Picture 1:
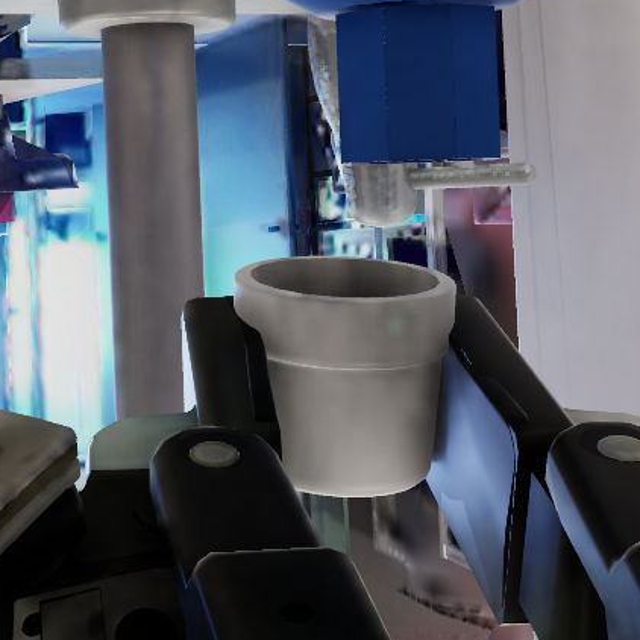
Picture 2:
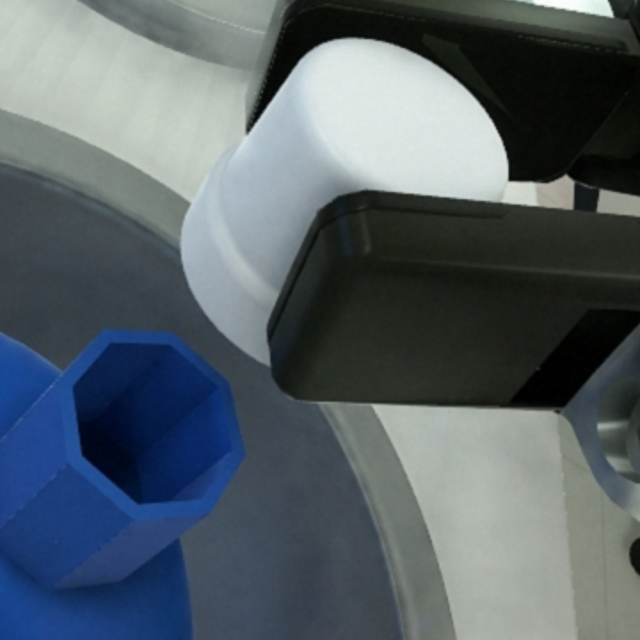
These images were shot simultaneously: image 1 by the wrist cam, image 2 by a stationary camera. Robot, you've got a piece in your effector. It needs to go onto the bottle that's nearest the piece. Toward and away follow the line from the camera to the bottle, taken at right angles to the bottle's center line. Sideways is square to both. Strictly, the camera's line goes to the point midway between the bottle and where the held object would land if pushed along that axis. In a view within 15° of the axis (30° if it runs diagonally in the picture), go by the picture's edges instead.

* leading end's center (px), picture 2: (299, 270)
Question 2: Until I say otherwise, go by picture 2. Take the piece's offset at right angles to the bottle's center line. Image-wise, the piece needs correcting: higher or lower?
Lower
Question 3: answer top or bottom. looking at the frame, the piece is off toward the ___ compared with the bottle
top
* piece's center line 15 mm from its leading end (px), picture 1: (339, 401)
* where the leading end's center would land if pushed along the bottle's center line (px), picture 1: (338, 163)
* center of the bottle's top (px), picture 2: (155, 419)
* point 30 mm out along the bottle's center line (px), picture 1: (430, 406)
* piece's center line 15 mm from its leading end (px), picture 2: (367, 176)
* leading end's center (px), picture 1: (343, 276)
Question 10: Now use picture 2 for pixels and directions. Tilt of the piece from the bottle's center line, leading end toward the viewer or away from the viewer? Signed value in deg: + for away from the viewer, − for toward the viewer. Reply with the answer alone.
4.6
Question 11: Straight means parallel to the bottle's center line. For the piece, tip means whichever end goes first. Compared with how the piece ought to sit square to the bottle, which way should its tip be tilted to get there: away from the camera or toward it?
Toward it
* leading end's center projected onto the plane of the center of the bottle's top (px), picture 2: (231, 332)
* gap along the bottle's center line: 13 mm
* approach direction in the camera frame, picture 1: [-0.04, -1.00, 0.04]
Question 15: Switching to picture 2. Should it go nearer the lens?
Yes
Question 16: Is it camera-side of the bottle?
No.
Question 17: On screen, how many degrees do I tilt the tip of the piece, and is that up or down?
8.5°, up
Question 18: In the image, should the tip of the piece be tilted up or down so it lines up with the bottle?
up
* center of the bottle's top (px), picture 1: (418, 162)
